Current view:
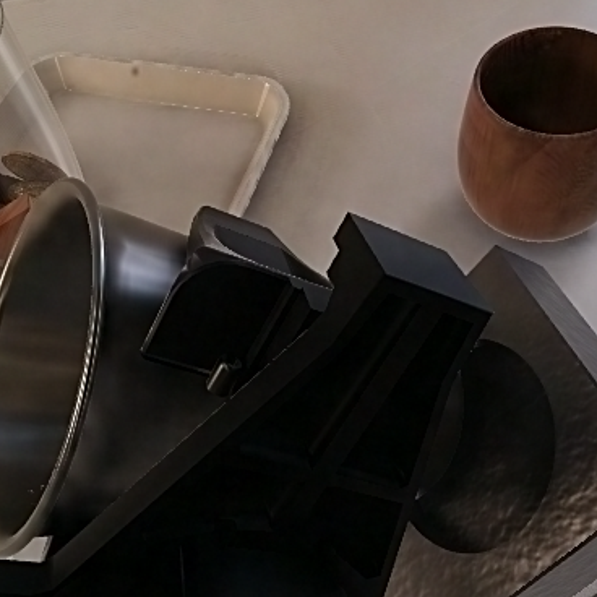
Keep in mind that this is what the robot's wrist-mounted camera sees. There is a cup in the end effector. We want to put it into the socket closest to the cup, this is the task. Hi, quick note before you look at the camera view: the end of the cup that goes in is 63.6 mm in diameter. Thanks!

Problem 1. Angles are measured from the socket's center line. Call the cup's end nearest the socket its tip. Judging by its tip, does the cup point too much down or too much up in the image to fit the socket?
up
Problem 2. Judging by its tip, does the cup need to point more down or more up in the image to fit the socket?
down
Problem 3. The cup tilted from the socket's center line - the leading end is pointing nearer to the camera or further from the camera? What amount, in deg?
Nearer, 1.2°
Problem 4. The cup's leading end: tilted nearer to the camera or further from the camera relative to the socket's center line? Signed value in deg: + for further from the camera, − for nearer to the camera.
-1.2
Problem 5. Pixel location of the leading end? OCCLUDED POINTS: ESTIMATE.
(396, 407)
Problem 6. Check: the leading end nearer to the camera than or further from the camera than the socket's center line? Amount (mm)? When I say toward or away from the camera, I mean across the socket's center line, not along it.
Further, 27.7 mm
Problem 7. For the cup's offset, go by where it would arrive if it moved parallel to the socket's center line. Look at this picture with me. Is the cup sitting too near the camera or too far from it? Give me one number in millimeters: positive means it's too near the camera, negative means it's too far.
-27.7 mm
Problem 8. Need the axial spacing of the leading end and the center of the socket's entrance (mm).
3.1 mm
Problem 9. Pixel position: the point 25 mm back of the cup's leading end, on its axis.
(339, 400)
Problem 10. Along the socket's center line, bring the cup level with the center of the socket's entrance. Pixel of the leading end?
(402, 409)
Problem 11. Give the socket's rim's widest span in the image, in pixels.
216 px
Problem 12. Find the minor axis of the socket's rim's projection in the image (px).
166 px
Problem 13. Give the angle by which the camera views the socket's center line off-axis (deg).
40.0°
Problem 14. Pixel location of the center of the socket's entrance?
(462, 441)
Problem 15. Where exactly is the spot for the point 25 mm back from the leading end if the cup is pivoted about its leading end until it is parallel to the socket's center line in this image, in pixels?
(340, 395)
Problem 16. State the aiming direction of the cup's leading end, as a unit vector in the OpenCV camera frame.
[0.80, 0.21, 0.57]
